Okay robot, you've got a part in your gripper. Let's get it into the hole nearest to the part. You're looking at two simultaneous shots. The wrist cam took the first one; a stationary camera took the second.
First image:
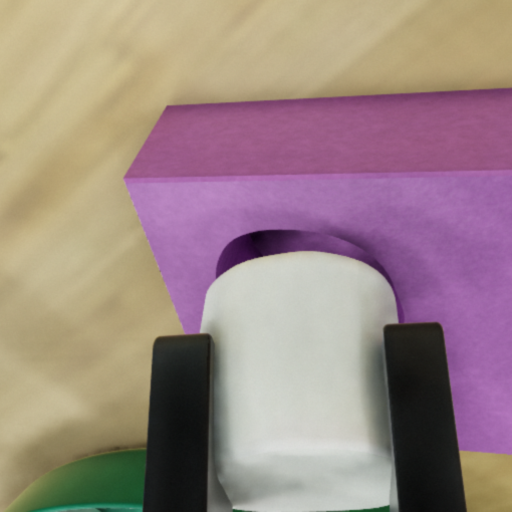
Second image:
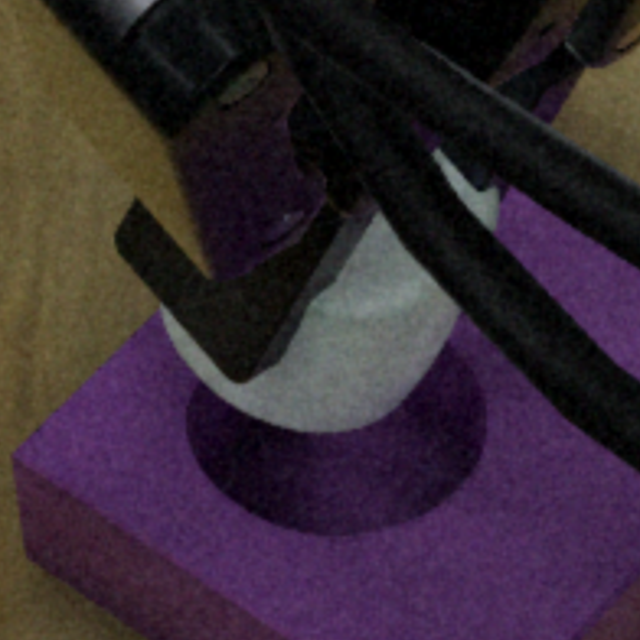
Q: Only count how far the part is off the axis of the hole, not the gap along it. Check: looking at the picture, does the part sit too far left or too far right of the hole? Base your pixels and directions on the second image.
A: Too far left

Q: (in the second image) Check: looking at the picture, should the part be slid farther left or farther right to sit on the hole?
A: Farther right

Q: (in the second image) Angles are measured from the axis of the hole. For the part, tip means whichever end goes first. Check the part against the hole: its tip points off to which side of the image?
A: Left

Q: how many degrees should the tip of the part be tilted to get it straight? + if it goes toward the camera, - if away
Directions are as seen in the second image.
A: +5°

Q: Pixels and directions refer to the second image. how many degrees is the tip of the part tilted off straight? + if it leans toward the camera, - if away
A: -5°

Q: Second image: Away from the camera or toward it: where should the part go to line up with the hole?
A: Toward it

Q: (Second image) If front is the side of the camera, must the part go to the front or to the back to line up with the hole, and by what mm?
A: To the front, 7.6 mm.

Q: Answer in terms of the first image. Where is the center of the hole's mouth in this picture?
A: [306, 302]

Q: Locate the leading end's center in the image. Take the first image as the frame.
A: [302, 292]

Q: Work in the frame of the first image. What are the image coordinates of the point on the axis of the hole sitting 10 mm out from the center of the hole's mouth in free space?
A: [293, 350]

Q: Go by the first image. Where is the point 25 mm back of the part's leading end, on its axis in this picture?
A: [306, 461]

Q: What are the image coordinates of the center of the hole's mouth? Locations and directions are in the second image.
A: [336, 421]

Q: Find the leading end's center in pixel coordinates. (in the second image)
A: [285, 333]

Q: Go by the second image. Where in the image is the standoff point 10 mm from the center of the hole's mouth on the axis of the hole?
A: [333, 369]

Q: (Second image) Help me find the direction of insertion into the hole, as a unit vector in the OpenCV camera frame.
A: [-0.03, 0.61, 0.79]

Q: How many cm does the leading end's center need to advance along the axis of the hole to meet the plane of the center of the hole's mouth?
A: 0.64 cm

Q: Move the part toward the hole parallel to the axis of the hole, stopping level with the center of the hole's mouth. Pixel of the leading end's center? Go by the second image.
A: [287, 367]

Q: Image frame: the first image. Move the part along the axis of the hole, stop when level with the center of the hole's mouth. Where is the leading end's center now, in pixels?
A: [311, 262]
